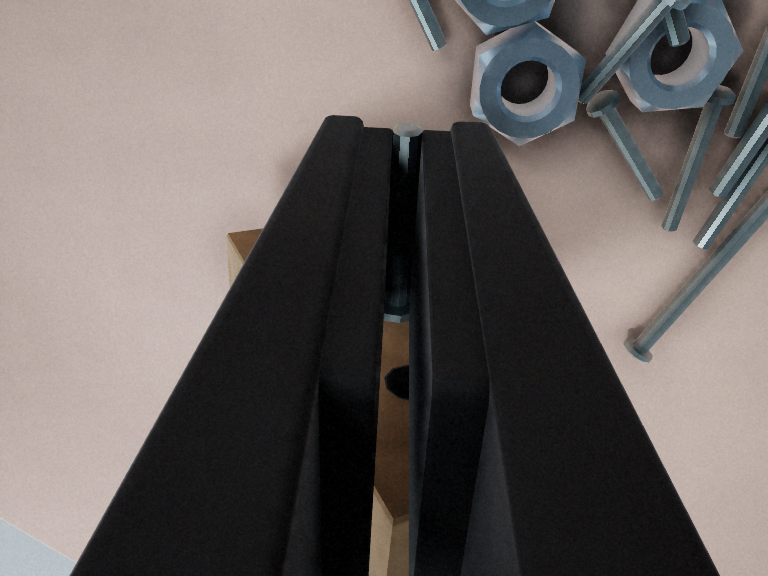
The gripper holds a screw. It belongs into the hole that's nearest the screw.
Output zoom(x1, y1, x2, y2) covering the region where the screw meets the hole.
zoom(120, 60, 590, 530)
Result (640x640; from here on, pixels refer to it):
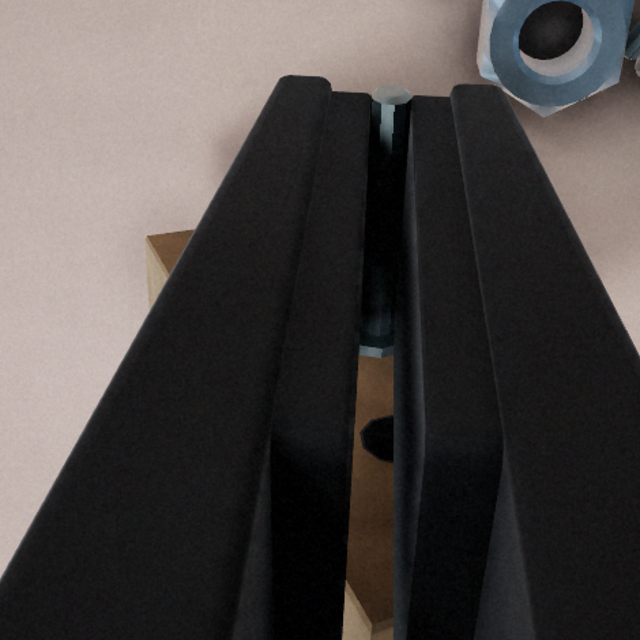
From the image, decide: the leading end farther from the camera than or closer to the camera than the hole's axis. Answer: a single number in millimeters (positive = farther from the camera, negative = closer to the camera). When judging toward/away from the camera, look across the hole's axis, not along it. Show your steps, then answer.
Leading end at x=375, y=346, hole at x=397, y=439
Gap along the axis ≈ 11.7 mm
Pushed straight in, it lands at x=366, y=446
Its miss has a component of 11.3 px closer to the camera
Scale that way ≈ 6.58 px/mm
Offset = 11.3 / 6.58 = 1.7 mm
=> -1.7
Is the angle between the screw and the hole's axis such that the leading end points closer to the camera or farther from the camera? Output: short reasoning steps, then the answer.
Leading end at x=375, y=346
20 mm back along its center line: x=387, y=149
If it were straight, that would be at x=396, y=134
The difference has a component of 12.9 px closer to the camera
At about 4.62 px/mm, that's 12.9 / 4.62 = 2.8 mm
Its rear end leans asin(2.8 / 20) = 8° that way, so its leading end points farther from the camera
=> Farther
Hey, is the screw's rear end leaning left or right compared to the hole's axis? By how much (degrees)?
Left, 1°
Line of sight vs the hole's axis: 51°
